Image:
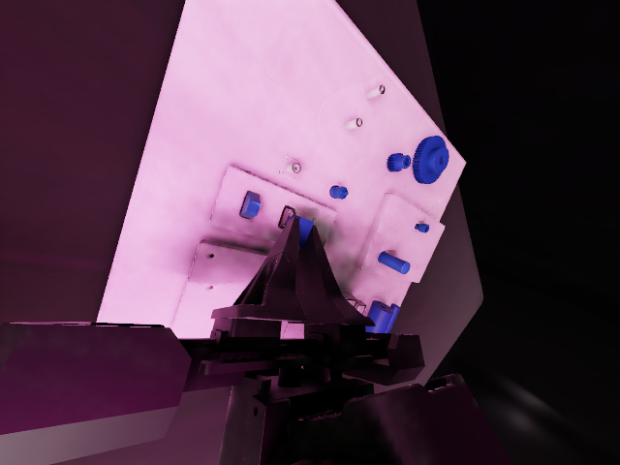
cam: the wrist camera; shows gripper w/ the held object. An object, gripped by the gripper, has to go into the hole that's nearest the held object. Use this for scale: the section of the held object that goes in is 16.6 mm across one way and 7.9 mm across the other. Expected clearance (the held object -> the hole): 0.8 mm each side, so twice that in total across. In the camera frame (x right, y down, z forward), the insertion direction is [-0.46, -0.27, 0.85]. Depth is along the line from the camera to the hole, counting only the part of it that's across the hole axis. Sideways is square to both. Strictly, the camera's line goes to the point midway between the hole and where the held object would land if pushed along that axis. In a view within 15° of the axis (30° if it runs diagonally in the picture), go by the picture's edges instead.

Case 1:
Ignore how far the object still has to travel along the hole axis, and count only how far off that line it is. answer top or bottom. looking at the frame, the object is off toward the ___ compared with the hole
bottom

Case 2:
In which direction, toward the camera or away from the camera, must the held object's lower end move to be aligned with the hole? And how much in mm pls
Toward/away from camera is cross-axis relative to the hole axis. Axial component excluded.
Away, 3.7 mm

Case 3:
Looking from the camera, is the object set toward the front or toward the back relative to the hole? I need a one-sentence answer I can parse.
It is set toward the front.

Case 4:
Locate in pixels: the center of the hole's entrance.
(287, 218)

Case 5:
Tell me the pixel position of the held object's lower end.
(288, 226)

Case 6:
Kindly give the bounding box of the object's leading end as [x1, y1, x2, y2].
[281, 215, 294, 235]

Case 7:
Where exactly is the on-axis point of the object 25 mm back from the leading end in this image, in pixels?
(301, 232)

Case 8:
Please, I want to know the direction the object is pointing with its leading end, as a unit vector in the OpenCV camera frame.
[-0.48, -0.22, 0.85]

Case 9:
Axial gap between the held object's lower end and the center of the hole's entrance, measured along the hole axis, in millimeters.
19.4 mm

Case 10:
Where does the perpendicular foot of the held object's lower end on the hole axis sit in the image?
(295, 222)

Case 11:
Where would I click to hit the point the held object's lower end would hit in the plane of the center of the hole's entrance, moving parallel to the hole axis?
(281, 221)

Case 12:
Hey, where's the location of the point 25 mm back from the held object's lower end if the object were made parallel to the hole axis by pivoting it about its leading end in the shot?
(300, 234)
